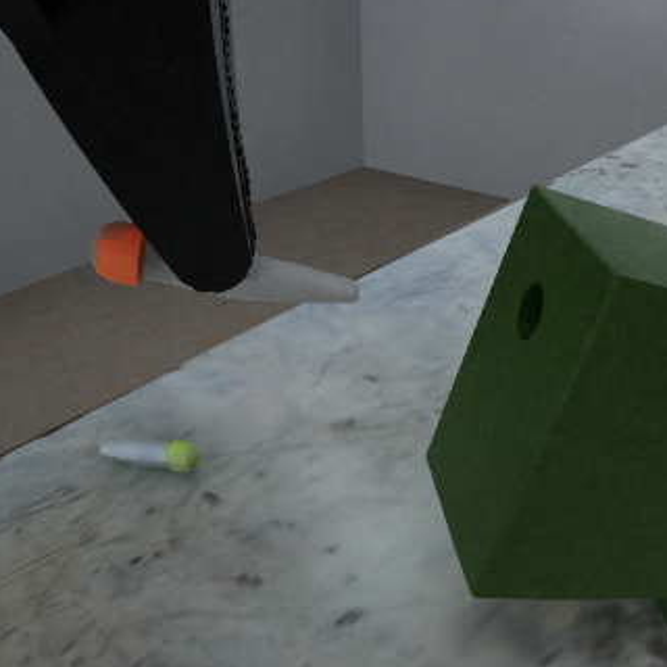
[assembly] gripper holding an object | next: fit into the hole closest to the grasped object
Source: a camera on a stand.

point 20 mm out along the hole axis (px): [361, 269]
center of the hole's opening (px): [530, 311]

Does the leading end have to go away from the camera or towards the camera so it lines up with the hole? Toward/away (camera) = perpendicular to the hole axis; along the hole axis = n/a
away

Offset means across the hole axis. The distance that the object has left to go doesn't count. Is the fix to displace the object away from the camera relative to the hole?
Yes
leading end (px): [357, 292]
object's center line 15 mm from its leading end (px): [212, 269]

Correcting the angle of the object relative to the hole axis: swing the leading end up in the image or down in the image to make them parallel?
down

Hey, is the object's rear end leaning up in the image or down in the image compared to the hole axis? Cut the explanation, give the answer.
down
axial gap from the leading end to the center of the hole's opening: 20.3 mm

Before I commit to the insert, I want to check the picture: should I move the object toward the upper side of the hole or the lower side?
Move it toward the upper side in the picture.
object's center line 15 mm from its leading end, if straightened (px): [215, 254]
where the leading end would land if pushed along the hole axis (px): [533, 333]
